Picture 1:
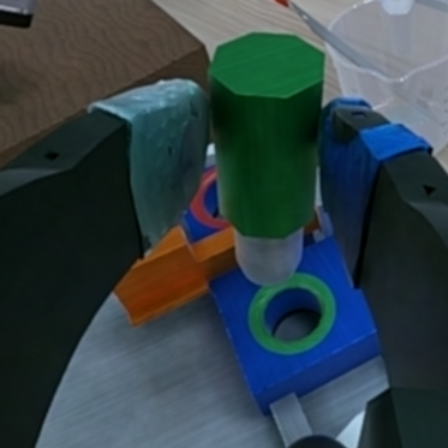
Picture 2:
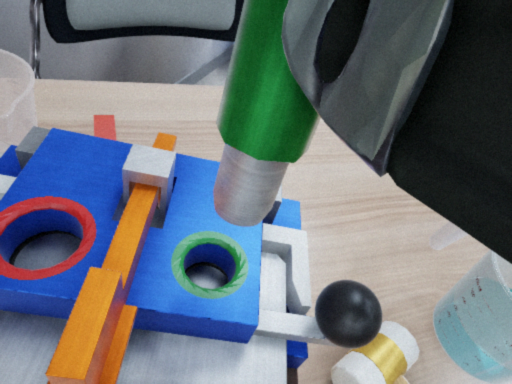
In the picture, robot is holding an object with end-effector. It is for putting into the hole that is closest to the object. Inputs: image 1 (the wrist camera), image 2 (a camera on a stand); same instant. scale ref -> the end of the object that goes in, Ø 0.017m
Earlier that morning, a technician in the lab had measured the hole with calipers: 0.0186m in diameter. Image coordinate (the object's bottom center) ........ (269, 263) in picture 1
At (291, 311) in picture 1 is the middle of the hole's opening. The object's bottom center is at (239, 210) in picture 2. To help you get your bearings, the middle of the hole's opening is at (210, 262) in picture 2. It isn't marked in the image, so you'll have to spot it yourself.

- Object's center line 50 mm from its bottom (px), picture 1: (268, 115)
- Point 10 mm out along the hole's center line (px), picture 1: (285, 294)
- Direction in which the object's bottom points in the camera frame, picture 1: [-0.03, 0.77, 0.64]
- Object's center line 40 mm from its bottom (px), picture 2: (282, 73)
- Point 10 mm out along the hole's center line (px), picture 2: (215, 246)
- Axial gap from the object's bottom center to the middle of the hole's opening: 32.2 mm
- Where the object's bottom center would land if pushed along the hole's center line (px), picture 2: (220, 268)
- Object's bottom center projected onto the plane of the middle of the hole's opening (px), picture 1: (291, 323)
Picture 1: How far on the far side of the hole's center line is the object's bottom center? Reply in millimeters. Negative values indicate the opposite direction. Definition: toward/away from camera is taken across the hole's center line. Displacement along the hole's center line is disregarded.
-3.8
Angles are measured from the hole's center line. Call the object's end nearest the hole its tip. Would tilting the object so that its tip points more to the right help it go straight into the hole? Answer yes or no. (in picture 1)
yes
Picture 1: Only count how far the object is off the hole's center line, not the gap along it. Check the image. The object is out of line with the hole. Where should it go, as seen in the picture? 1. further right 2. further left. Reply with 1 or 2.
1
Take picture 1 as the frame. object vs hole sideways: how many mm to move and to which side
1.4 mm, right
